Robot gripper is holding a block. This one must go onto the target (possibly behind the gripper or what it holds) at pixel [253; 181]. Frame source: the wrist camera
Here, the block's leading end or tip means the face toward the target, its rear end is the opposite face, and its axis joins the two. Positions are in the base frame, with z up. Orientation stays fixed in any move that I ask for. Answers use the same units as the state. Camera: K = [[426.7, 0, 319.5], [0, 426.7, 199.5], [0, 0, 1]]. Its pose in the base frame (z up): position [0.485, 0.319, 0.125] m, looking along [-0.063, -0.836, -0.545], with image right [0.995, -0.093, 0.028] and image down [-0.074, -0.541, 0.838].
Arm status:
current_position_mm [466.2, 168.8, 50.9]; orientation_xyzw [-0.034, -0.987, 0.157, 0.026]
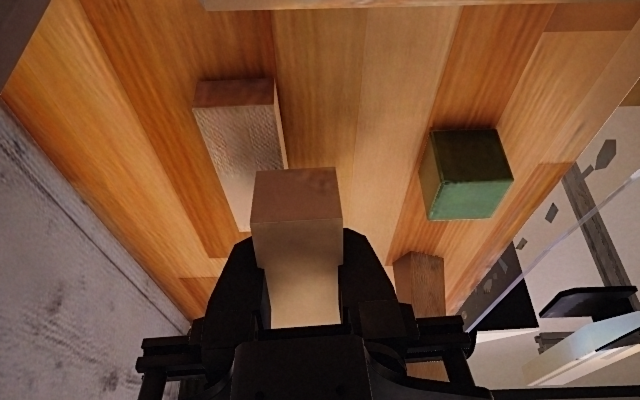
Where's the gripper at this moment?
[466.2, 168.8, 50.9]
